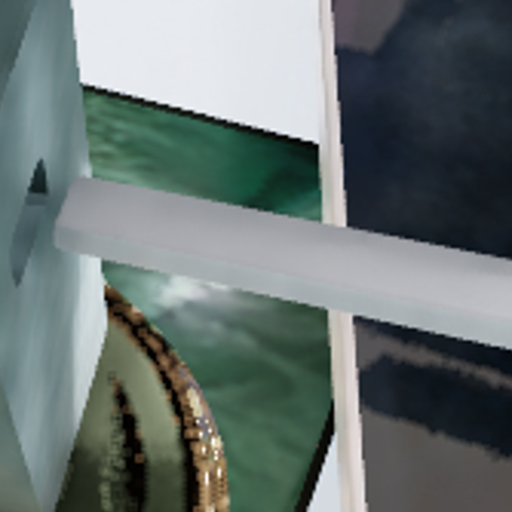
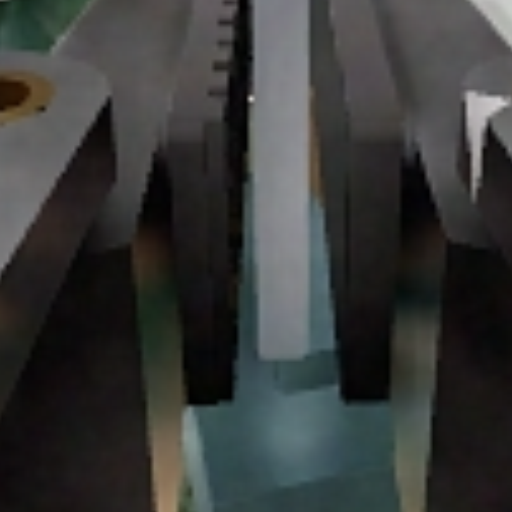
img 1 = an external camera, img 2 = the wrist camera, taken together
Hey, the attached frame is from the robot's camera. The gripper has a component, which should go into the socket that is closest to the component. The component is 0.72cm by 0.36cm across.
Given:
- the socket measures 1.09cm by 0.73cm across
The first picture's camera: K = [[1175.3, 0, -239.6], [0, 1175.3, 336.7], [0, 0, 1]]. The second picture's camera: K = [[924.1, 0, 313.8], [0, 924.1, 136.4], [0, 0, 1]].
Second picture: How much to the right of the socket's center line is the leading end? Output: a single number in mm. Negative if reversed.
-4
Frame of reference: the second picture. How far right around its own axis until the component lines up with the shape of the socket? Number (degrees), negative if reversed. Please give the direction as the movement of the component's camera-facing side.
12
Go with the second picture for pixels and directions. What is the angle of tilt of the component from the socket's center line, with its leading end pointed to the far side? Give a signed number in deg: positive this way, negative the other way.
-4
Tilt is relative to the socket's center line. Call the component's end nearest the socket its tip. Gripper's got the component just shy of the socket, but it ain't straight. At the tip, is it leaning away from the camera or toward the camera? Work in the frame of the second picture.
Toward
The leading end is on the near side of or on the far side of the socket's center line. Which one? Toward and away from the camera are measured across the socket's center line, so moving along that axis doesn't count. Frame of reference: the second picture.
Far side
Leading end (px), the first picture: (61, 210)
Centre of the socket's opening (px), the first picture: (29, 222)
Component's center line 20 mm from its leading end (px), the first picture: (292, 258)
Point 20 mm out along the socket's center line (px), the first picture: (266, 260)
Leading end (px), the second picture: (282, 353)
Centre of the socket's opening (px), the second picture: (310, 371)
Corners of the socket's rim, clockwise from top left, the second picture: (268, 360), (339, 347), (353, 382), (280, 396)
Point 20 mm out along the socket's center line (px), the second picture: (311, 264)
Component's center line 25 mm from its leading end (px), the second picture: (281, 207)
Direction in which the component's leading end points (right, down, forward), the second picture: [-0.01, 0.89, 0.45]
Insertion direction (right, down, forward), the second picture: [-0.01, 0.85, 0.52]
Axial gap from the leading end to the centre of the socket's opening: 2 mm
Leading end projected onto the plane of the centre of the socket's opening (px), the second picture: (282, 361)
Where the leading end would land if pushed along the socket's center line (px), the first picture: (42, 207)
